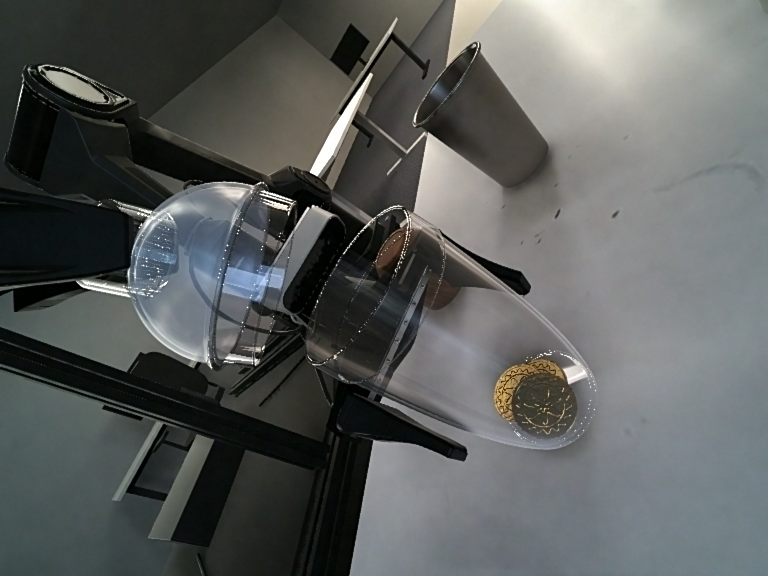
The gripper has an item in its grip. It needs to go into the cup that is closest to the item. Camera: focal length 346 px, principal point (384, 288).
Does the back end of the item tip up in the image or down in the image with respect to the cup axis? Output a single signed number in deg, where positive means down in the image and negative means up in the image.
+16.5
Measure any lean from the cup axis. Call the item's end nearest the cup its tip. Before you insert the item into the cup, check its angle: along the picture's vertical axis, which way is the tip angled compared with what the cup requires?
Up
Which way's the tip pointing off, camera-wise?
Toward the camera.
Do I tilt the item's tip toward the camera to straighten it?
No.
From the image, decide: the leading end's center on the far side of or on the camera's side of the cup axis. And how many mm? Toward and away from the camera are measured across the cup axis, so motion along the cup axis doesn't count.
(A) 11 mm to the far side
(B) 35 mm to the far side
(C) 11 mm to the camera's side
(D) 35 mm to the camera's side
A
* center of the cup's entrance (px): (351, 281)
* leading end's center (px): (277, 284)
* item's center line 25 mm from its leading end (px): (222, 271)
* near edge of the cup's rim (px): (384, 292)
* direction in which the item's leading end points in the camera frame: [0.95, 0.23, 0.21]
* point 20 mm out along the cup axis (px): (315, 259)
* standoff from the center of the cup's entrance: 27 mm
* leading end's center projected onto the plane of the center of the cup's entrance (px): (326, 310)
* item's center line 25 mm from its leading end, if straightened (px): (226, 256)
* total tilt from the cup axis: 20.1 deg
